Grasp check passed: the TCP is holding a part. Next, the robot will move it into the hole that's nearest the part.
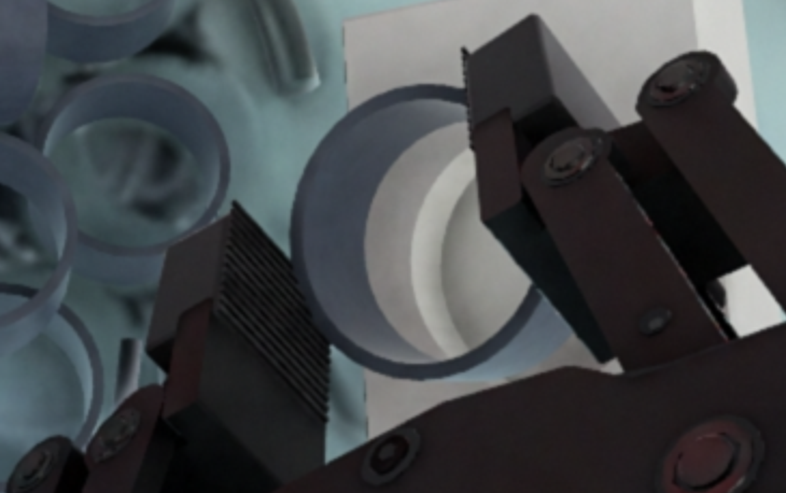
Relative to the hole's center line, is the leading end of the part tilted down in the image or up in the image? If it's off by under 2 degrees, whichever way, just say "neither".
neither
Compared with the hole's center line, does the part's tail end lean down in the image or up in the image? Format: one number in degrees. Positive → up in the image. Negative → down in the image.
0
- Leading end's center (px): x=473, y=241
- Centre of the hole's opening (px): x=529, y=256
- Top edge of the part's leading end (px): x=502, y=107
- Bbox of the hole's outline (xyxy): [411, 125, 657, 391]
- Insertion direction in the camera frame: [0.47, 0.19, 0.86]
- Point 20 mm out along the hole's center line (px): x=461, y=241
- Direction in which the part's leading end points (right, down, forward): [0.45, 0.18, 0.87]
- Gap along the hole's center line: 23.5 mm
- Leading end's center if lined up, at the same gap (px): x=447, y=238
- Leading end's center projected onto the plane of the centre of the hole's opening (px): x=554, y=259
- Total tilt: 1 degree
